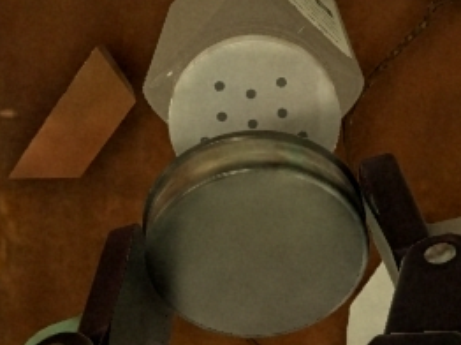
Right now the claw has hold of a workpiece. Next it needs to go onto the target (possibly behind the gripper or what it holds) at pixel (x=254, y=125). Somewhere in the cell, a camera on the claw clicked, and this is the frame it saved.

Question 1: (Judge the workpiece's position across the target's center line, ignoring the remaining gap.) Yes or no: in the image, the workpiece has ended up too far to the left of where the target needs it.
Yes
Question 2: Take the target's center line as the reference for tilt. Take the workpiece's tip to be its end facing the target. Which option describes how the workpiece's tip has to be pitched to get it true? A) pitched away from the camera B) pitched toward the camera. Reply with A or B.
A
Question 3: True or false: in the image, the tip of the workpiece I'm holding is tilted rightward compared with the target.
False
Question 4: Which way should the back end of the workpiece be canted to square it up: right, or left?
It should be canted left.
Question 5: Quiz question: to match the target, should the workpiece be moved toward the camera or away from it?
Toward it
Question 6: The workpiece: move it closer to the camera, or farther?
Closer
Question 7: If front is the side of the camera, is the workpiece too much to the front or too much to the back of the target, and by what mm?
Too much to the back, 10 mm.
